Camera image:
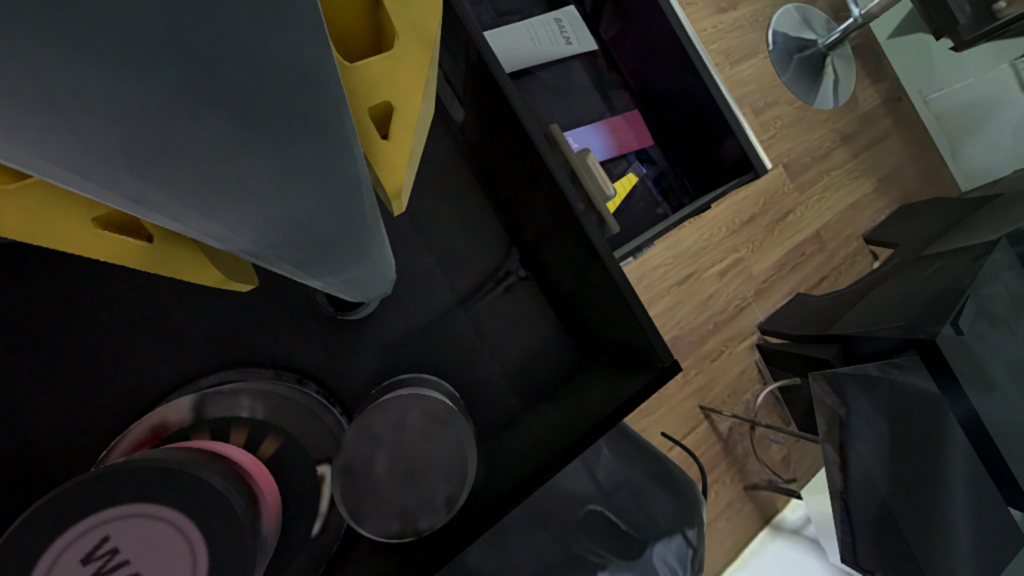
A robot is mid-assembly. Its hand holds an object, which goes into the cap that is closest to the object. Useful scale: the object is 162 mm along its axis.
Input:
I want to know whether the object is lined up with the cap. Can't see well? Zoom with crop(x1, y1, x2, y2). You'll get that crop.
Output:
crop(250, 190, 460, 400)
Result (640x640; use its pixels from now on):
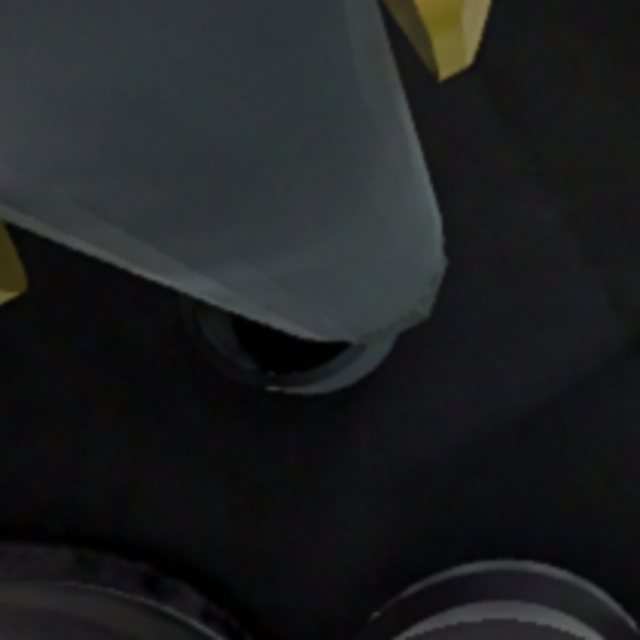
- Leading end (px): (363,267)
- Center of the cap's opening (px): (284,291)
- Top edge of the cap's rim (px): (289,210)
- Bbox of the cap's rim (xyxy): [192, 210, 371, 373]
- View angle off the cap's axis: 15 degrees
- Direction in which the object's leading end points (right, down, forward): [-0.23, 0.14, 0.96]
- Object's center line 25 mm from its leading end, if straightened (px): (326,230)
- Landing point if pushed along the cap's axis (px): (372,276)

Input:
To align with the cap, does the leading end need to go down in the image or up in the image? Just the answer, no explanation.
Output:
Down

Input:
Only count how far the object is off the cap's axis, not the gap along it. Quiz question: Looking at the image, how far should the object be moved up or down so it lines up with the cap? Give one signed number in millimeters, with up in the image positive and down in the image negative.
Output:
-2.5 mm
